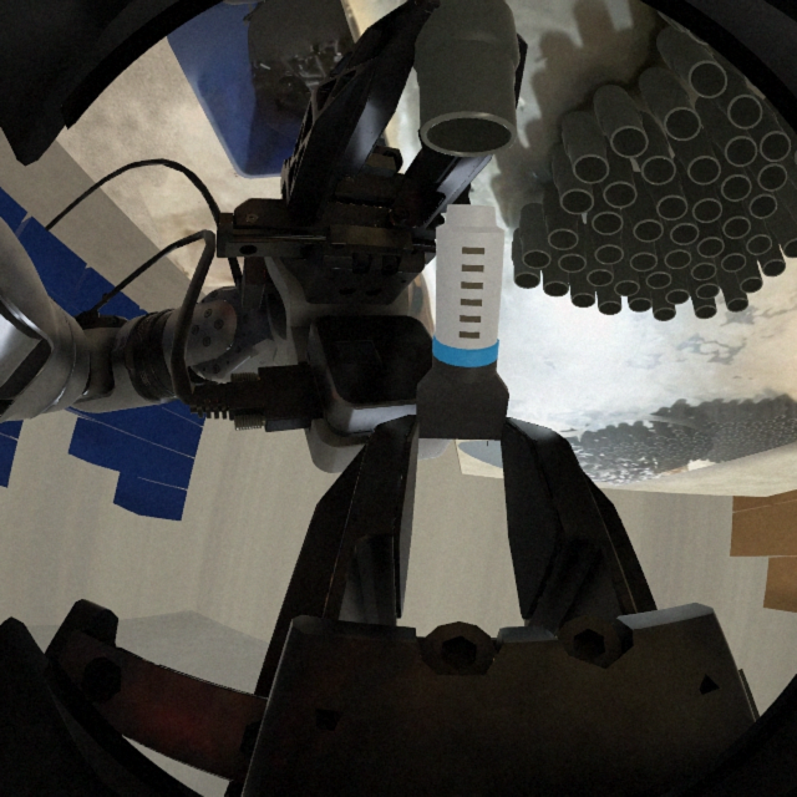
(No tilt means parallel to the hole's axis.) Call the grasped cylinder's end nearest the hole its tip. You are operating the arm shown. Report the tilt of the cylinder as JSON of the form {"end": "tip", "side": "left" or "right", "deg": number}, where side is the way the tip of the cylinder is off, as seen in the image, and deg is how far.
{"end": "tip", "side": "right", "deg": 2}
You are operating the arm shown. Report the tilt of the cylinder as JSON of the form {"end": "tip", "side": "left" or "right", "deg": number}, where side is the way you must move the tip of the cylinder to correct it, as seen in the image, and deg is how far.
{"end": "tip", "side": "left", "deg": 2}
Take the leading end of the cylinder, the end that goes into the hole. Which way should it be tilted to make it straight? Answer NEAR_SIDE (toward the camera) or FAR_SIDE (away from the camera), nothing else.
FAR_SIDE
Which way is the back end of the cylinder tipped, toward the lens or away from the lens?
Away from the lens
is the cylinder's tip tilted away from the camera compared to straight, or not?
no
